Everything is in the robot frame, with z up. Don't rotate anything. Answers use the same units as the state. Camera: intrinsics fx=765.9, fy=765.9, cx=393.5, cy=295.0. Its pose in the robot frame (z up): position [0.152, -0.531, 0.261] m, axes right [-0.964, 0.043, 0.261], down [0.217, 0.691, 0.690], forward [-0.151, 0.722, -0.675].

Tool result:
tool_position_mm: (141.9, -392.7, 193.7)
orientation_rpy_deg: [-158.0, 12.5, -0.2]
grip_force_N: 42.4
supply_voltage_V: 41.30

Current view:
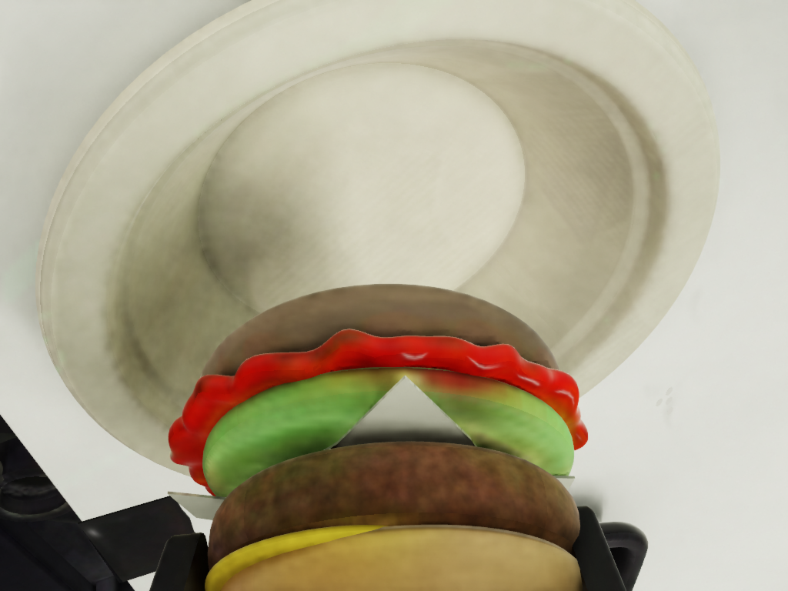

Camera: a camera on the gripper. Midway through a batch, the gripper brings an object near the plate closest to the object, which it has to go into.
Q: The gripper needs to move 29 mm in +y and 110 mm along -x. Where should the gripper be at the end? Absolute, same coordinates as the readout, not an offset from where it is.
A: (31.9, -363.7, 193.7)
